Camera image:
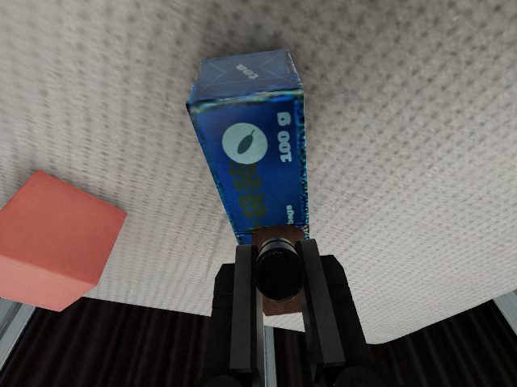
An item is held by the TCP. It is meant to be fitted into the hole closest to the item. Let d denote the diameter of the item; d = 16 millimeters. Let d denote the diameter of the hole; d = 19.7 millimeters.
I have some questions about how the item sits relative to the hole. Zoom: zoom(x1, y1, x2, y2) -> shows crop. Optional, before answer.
zoom(180, 170, 340, 330)
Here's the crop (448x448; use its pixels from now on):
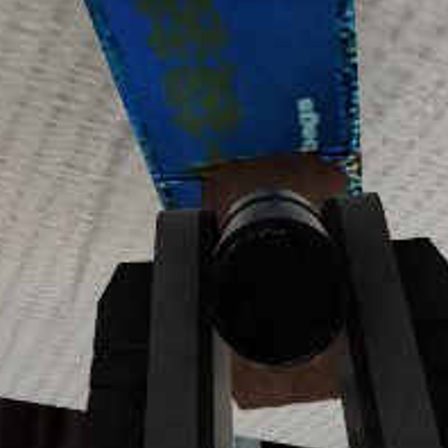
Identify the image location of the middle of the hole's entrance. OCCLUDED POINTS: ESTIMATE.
(279, 310)
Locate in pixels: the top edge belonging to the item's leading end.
(272, 187)
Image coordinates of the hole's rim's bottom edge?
(281, 373)
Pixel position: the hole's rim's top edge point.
(278, 249)
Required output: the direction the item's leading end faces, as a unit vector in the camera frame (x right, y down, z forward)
[0.06, 0.12, 0.99]
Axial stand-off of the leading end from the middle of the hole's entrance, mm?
Can't tell exactly from nearly end-on: about 12 to 27 mm. A look from the side would settle it.
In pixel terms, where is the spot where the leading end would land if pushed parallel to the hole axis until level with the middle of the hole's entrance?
(275, 243)
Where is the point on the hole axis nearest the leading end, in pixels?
(277, 314)
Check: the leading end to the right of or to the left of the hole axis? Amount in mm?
left, 0.4 mm
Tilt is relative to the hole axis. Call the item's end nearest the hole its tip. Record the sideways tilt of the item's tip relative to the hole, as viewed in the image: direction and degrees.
Left, 2°
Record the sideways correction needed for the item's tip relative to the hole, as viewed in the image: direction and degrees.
Right, 2°
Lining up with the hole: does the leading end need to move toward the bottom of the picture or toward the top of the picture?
down
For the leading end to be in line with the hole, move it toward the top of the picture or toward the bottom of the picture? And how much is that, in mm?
down, 10.9 mm
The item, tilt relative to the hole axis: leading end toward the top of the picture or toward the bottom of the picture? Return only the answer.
up
